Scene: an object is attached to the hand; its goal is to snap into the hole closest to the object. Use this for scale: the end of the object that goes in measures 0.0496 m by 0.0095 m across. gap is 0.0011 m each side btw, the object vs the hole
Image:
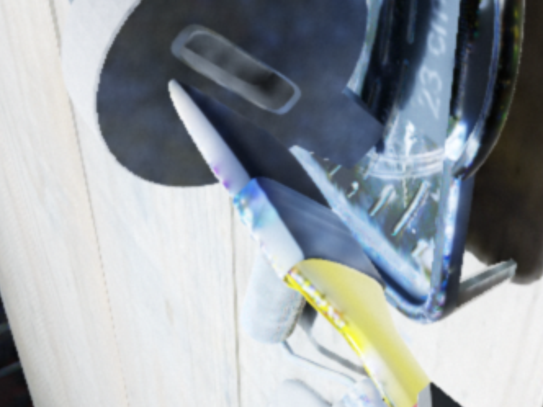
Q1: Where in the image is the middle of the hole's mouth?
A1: (241, 73)
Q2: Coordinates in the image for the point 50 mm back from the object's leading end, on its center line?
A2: (307, 237)
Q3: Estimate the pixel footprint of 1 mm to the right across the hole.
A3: 3.2
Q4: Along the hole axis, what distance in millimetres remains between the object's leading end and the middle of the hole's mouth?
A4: 14.8 mm
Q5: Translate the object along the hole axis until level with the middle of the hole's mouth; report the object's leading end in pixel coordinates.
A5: (199, 80)
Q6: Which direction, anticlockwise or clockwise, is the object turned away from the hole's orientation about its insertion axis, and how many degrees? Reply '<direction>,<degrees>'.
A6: clockwise,2
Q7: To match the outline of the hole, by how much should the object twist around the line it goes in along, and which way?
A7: Anticlockwise, 2°.
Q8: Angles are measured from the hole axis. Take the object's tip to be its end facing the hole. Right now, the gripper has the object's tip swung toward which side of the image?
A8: Right
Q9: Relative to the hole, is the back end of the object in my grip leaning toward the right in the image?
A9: No
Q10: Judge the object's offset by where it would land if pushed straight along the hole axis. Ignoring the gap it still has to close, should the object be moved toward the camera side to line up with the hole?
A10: No
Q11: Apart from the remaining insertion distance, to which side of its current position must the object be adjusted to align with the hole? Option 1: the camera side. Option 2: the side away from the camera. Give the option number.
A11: 2
